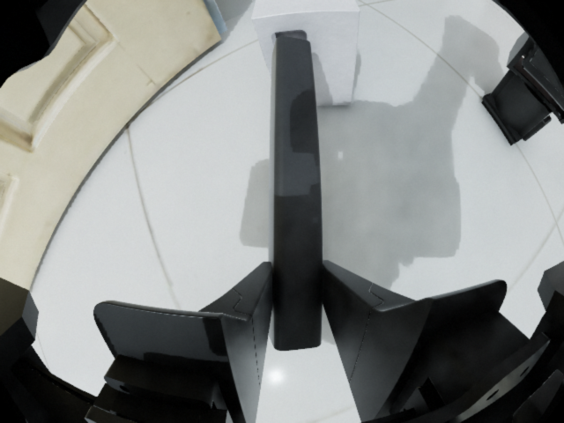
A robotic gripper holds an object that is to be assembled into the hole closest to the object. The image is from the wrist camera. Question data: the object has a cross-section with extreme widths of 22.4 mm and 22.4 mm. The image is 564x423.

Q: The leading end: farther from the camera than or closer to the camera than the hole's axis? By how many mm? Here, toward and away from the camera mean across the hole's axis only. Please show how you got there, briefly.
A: Leading end at (290, 49), hole at (290, 44)
Gap along the axis ≈ 15.3 mm
Pushed straight in, it lands at (290, 37)
Its miss has a component of 6.8 px closer to the camera
Scale that way ≈ 1.06 px/mm
Offset = 6.8 / 1.06 = 6.4 mm
Answer: Closer, 6.4 mm
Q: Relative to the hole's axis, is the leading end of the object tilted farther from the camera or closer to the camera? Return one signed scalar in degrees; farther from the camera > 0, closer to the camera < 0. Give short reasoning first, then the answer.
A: Leading end at (290, 49)
50 mm back along its center line: (292, 108)
If it were straight, that would be at (290, 104)
The difference has a component of 4.0 px farther from the camera
At about 1.12 px/mm, that's 4.0 / 1.12 = 3.6 mm
Its back end leans asin(3.6 / 50) = 4° that way, so its leading end points closer to the camera
Answer: -4
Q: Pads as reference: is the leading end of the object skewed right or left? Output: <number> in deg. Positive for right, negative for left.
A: 1
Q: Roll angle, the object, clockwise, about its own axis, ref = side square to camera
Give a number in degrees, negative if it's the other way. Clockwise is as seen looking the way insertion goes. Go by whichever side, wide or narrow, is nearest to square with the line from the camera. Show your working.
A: Across its leading end, its midline runs from (273, 46) to (307, 52)
Square to the camera, that would run from (273, 49) to (307, 49)
So it's rolled about 15° clockwise
Answer: 15
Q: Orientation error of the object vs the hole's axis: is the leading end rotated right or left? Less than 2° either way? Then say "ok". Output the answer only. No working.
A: ok
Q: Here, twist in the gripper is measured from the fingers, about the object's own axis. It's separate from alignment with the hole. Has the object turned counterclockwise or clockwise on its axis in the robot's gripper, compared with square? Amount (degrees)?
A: Clockwise, 10°
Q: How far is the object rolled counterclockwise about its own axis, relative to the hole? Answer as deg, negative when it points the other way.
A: -21
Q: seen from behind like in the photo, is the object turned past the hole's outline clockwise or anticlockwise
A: clockwise
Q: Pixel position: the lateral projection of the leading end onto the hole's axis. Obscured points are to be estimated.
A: (290, 56)
